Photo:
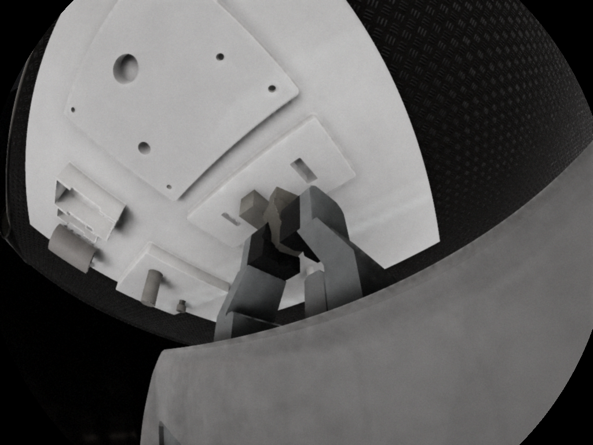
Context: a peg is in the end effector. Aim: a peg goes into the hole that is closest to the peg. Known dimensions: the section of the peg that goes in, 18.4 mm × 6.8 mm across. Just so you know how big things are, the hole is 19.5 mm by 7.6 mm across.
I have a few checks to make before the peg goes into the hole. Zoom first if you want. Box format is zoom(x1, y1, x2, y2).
zoom(190, 120, 350, 280)
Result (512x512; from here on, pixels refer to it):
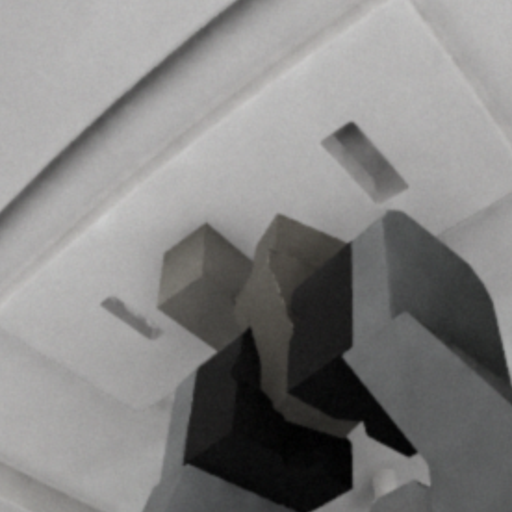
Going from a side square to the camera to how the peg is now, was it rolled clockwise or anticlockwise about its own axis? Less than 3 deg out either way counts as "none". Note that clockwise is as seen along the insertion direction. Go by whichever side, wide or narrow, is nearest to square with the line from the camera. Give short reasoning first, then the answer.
Across its leading end, its midline runs from [266, 230] to [383, 279]
Square to the camera, that would run from [259, 256] to [393, 255]
So it's rolled about 30° clockwise
Answer: clockwise
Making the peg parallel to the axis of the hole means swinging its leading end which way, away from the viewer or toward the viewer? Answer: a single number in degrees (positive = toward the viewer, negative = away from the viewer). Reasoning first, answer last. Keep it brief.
If it were straight, the peg would be seen about 41° from end-on
It's seen about 41° from end-on
Its tail end leans 41 - 41 = 0°
Answer: 0
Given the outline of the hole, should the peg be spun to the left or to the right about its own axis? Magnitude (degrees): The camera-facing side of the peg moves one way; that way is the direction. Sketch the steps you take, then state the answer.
Across its leading end, its midline runs from [266, 230] to [383, 279]
Matched to the hole, that would run from [283, 213] to [364, 294]
So it's rolled about 24° to the left
Answer: right, 24 deg
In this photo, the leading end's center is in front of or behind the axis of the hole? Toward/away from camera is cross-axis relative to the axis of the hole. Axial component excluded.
in front
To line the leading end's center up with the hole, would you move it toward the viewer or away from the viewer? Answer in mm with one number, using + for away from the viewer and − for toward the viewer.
12.5
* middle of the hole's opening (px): [365, 166]
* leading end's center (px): [326, 255]
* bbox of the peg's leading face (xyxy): [255, 212, 396, 294]
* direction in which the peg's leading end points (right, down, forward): [-0.02, -0.73, 0.68]
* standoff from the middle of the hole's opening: 37.9 mm
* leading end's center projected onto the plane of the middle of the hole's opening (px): [310, 117]
